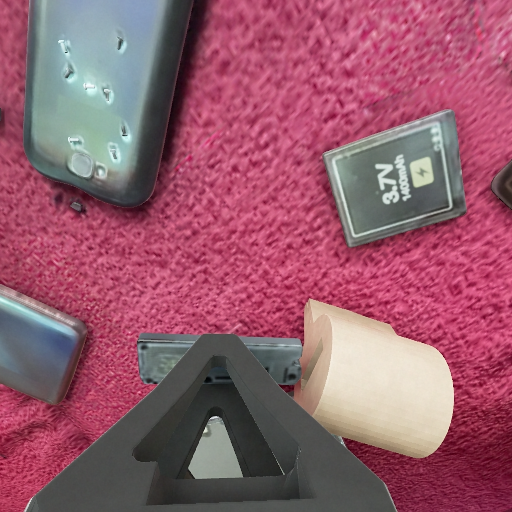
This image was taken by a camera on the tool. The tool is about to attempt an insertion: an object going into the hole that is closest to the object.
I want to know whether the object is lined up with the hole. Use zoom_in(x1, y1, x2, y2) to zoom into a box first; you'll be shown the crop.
zoom_in(130, 220, 390, 480)
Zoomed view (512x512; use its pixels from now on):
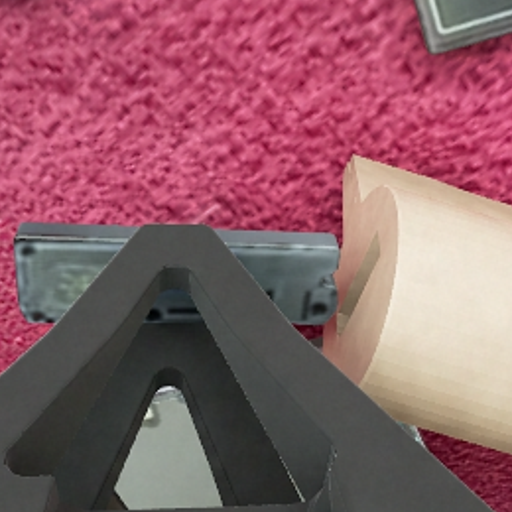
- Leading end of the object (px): (339, 280)
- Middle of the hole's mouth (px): (357, 287)
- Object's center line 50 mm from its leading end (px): (99, 277)
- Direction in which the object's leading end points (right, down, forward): [0.99, 0.05, 0.10]
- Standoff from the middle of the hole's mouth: 0.42 cm
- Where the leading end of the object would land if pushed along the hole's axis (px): (357, 286)
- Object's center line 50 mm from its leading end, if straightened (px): (112, 213)
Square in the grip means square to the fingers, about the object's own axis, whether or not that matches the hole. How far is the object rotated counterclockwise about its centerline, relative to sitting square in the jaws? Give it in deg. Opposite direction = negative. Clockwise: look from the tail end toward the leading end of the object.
3.9
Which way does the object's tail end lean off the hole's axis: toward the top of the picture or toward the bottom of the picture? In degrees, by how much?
Down, 14.9 degrees
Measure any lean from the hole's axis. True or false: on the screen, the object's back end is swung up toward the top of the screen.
False
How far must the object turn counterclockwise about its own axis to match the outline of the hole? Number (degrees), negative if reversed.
-2.5
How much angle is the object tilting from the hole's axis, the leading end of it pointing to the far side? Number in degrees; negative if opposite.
0.0
